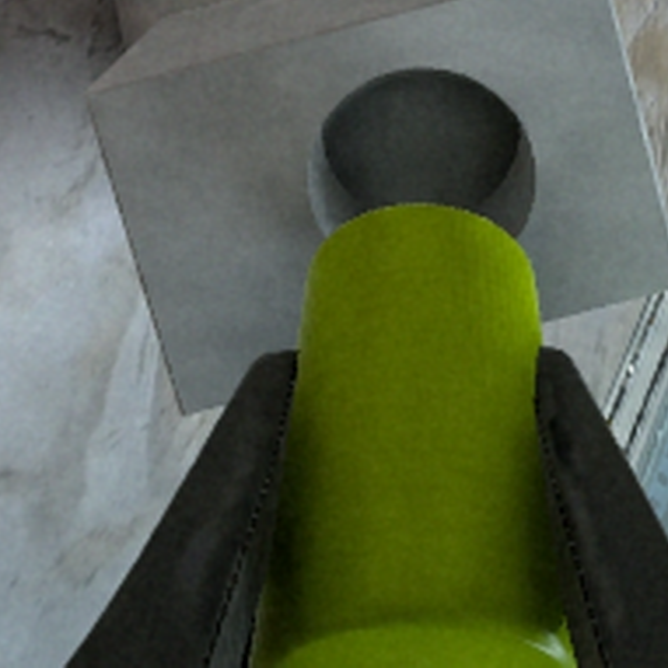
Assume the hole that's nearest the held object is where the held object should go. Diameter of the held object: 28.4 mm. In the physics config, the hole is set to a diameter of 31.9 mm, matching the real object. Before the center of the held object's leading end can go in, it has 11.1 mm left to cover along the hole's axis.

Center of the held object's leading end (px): [420, 279]
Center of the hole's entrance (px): [422, 179]
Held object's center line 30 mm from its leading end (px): [418, 587]
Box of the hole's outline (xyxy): [308, 68, 536, 288]
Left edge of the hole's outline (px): [307, 181]
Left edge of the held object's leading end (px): [308, 279]
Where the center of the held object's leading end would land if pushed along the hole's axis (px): [419, 228]
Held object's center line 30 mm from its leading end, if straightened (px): [424, 498]
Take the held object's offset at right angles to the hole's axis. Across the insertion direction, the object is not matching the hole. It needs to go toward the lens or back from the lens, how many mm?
Toward the lens, 7.1 mm.
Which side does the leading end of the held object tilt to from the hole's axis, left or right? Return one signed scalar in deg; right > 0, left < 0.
1
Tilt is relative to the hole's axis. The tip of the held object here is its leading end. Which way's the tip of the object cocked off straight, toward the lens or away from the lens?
Toward
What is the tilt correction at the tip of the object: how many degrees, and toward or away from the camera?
20° away from the camera
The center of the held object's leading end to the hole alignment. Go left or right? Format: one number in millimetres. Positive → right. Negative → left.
0.5
